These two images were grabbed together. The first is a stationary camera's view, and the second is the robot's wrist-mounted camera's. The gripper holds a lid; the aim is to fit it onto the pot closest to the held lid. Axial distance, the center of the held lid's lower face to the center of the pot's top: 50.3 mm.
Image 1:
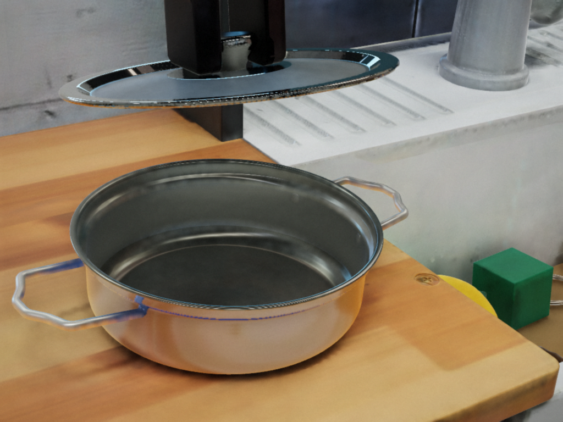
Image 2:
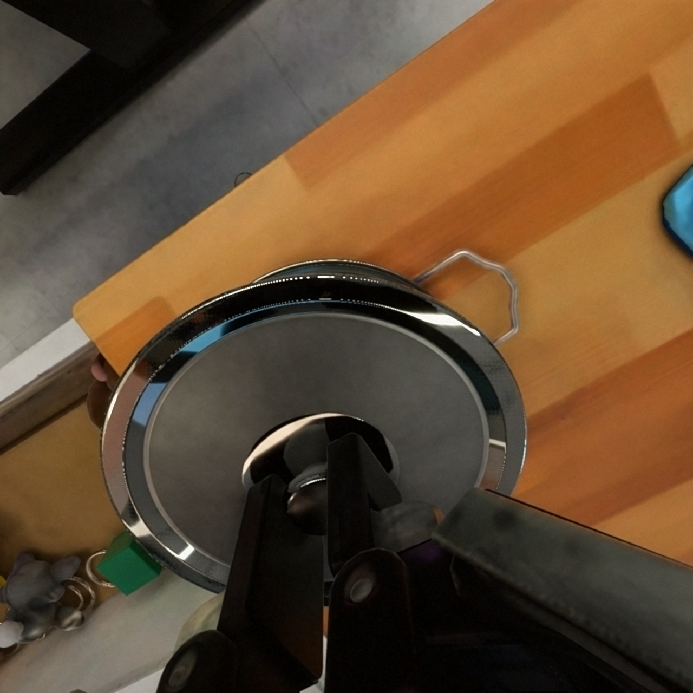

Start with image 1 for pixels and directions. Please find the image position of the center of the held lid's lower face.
(230, 82)
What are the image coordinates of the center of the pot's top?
(228, 223)
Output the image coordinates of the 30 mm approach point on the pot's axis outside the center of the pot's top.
(231, 137)
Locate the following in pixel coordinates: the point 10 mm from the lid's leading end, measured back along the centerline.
(227, 47)
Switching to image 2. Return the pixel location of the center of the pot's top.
(334, 406)
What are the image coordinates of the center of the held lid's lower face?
(321, 465)
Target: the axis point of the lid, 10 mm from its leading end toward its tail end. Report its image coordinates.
(323, 496)
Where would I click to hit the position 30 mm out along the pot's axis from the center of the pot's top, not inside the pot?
(326, 447)
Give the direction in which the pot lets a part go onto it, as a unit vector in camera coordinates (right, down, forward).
[0.05, -0.27, 0.96]
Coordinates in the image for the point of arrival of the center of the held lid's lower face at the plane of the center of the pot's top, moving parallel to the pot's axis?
(335, 390)
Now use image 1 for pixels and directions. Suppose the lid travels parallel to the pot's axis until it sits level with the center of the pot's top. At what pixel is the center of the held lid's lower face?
(225, 232)
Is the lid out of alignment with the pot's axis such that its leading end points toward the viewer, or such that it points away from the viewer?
toward
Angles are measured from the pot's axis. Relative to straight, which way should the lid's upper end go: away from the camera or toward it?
Its upper end should go toward the camera.
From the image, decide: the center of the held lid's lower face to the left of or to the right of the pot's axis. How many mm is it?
0.8 mm left
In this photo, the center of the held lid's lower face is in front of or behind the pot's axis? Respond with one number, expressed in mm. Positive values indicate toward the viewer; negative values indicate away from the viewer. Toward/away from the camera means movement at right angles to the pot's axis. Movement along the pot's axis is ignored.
5.8
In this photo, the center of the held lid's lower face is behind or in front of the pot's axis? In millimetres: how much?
5.8 mm in front
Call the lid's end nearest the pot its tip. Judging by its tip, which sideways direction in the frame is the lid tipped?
Right
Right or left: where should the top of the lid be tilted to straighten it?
right
